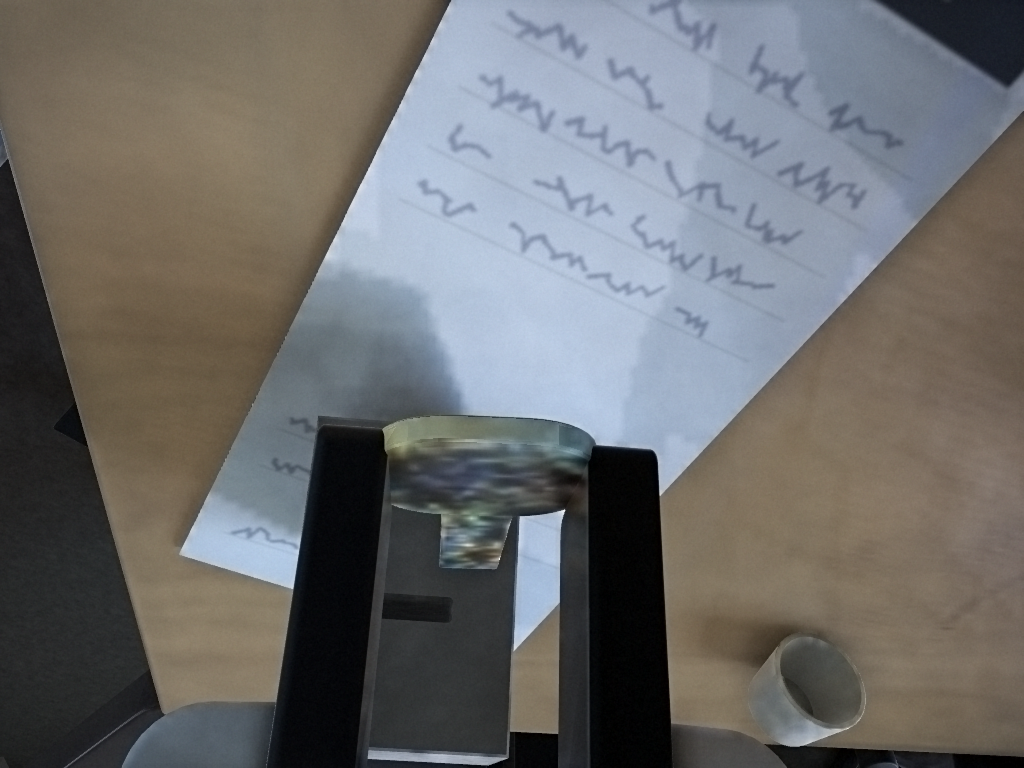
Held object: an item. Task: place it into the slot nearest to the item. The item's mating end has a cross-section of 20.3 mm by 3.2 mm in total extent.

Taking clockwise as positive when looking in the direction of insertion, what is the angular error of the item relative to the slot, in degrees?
-2°

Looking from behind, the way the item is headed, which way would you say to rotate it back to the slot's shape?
Clockwise.

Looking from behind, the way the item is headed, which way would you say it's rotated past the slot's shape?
Counterclockwise.

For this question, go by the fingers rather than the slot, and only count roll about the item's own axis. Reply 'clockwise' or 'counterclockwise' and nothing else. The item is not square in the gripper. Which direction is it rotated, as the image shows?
counterclockwise

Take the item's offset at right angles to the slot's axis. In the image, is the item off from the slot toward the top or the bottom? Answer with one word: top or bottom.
top

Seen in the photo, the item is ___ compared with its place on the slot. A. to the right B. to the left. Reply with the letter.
A
